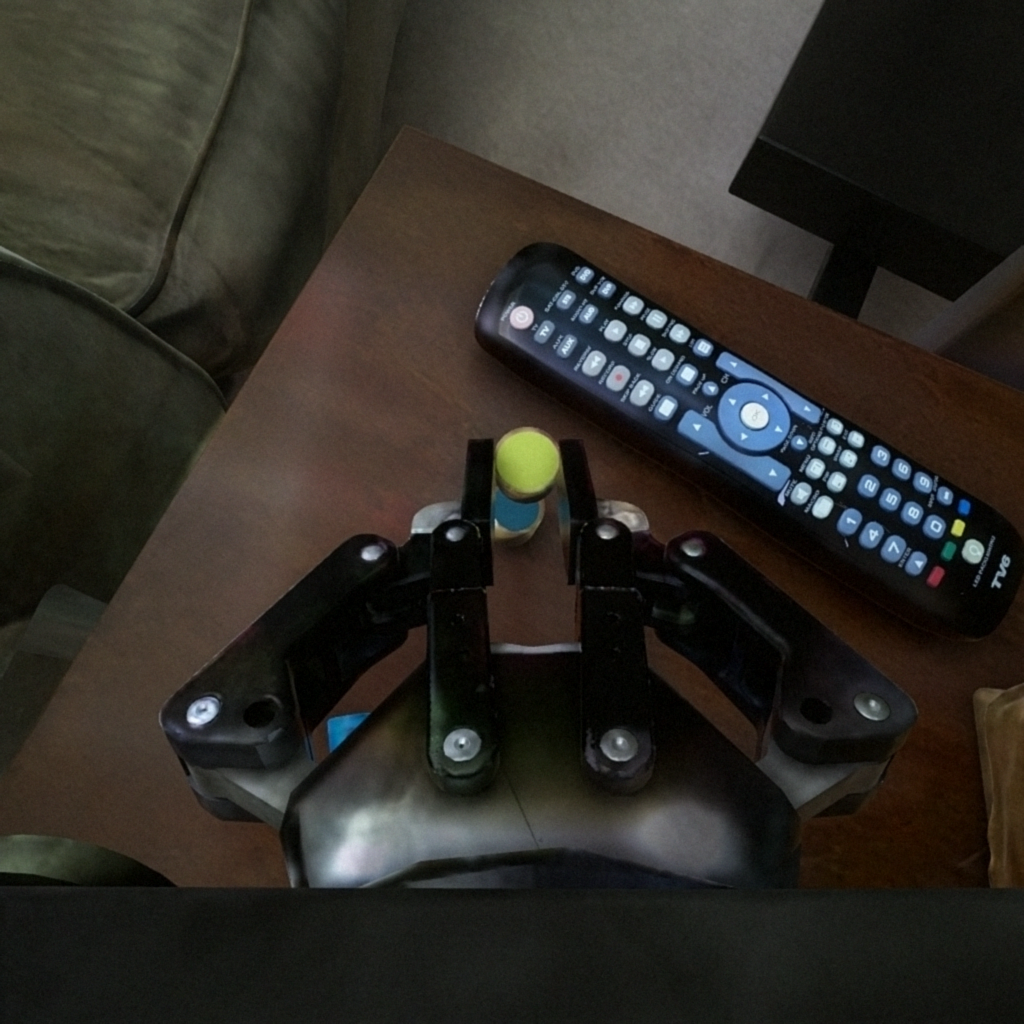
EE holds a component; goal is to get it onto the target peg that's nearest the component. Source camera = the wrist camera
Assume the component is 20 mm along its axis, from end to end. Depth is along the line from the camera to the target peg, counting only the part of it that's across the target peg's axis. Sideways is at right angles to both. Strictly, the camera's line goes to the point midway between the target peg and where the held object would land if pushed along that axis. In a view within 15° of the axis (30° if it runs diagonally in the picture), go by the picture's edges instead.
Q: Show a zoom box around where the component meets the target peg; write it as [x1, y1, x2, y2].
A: [470, 400, 610, 540]
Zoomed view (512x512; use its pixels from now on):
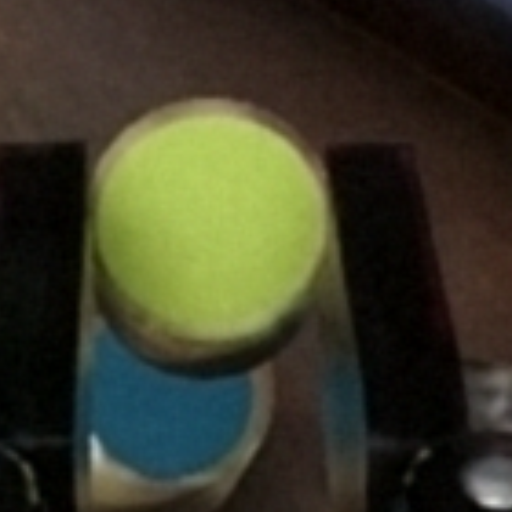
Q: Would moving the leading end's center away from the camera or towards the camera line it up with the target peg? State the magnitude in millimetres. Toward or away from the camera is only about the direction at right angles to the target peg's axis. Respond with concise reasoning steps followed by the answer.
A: Leading end at [204, 268], target peg at [174, 381]
Gap along the axis ≈ 21.4 mm
Pushed straight on, it lands at [167, 355]
Its miss has a component of 21.1 px away from the camera
Scale that way ≈ 10.67 px/mm
Offset = 21.1 / 10.67 = 2.0 mm
Final answer: towards, 2.0 mm
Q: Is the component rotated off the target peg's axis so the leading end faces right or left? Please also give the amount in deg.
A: right, 3 degrees
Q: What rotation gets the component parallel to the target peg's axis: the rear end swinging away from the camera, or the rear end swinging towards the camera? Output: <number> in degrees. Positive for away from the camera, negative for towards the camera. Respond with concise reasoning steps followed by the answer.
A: If it were straight, the component would be seen about 23° from end-on
It's seen about 11° from end-on
Its rear end leans 23 - 11 = 12° towards the camera, so its leading end points away from the camera
Final answer: +12
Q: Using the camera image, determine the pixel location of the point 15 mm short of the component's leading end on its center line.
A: [209, 229]
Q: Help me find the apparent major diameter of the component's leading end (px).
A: 229 px
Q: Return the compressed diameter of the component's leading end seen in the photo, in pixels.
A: 223 px
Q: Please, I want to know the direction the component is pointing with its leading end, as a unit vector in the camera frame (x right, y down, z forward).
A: [0.00, 0.15, 0.99]
